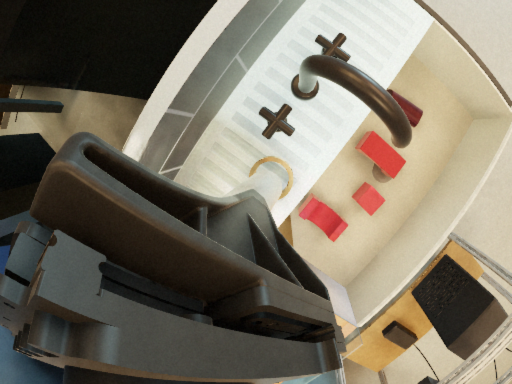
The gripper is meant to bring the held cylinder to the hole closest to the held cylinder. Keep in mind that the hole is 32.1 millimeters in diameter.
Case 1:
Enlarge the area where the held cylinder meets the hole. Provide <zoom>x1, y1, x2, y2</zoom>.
<zoom>210, 150, 310, 250</zoom>
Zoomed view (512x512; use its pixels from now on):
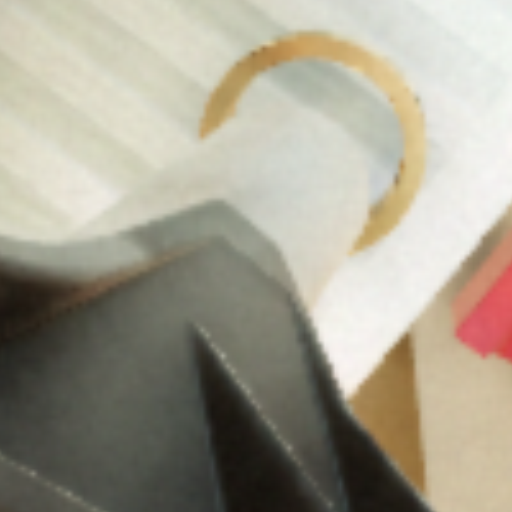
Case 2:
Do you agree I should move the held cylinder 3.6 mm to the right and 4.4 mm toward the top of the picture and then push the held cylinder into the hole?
Not yet. Tilt the held cylinder's back end 8 deg to the right and 4 deg toward the top of the picture, pivoting on its leading end. Then make that move, and push it straight in.
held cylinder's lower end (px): (283, 189)
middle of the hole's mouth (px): (312, 150)
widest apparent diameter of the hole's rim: 184 px
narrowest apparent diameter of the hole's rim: 180 px
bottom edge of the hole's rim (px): (311, 240)
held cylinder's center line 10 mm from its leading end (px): (269, 205)
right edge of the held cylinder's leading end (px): (371, 195)
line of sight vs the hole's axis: 10 deg
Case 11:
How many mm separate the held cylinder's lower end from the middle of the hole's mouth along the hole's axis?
Unclear when looking along the axis: probably 0 to 23 mm. A look from the side would settle it.
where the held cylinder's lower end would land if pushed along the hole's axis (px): (291, 174)
